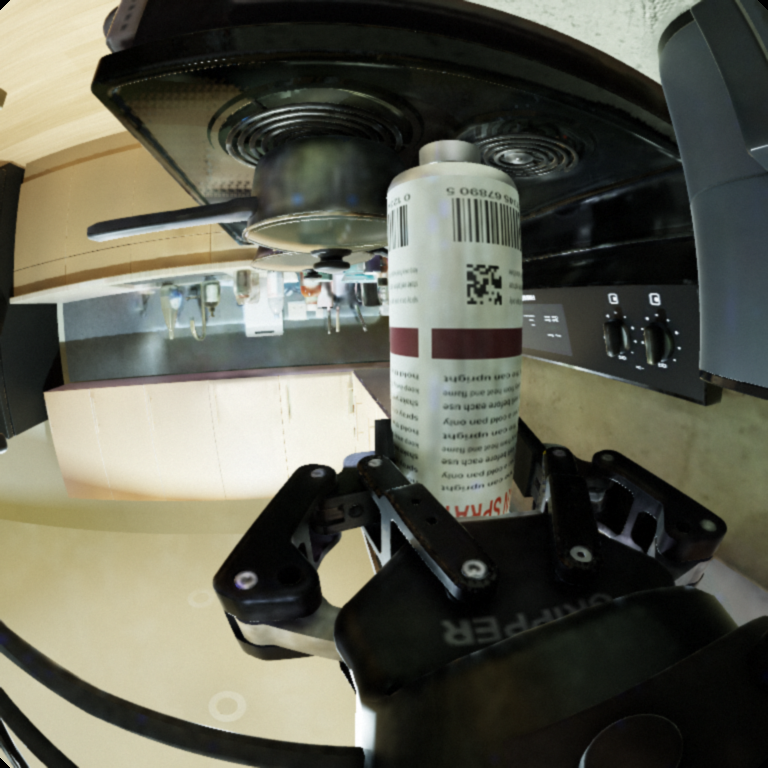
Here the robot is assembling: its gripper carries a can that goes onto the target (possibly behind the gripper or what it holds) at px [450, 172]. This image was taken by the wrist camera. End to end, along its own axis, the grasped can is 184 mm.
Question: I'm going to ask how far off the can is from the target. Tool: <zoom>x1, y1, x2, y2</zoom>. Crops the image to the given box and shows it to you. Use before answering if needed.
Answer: <zoom>320, 70, 650, 400</zoom>
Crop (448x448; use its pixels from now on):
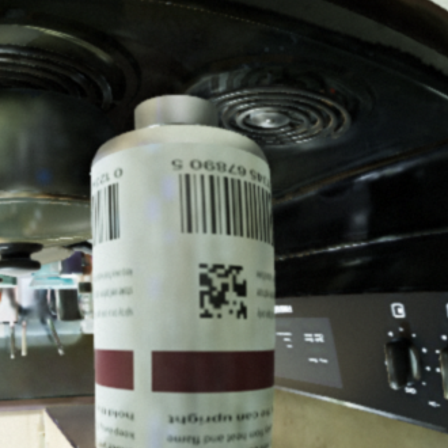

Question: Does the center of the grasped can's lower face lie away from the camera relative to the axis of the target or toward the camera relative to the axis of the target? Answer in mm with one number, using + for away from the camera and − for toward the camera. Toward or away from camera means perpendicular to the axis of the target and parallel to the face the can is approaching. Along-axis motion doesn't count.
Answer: -4

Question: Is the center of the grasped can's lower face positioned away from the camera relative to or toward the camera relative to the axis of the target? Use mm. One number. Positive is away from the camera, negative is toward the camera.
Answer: -4

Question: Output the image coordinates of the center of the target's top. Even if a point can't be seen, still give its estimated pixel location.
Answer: x=177, y=138

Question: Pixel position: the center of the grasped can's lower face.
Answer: x=179, y=154

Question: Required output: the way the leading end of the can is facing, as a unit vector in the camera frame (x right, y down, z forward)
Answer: [-0.02, -0.98, -0.19]

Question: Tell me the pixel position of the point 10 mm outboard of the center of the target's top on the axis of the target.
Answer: x=179, y=168

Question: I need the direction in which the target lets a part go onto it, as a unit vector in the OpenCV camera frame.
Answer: [-0.02, -0.98, -0.20]

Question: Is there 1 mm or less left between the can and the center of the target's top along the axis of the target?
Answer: No

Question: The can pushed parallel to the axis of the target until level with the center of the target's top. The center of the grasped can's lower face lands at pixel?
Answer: x=177, y=133

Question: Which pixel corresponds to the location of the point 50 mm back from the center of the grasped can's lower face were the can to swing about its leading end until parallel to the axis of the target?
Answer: x=184, y=317
